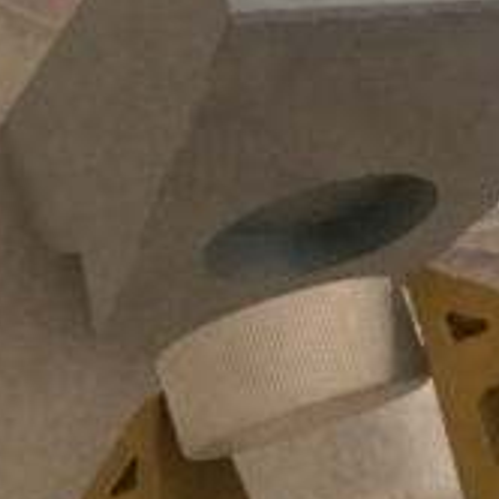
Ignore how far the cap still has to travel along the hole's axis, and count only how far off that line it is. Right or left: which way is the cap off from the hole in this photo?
It's off to the left.
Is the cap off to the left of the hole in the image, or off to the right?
It's off to the left.
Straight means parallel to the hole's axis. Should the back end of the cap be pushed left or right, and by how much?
Left, 2°
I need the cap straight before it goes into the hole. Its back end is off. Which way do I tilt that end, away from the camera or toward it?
Toward the camera.
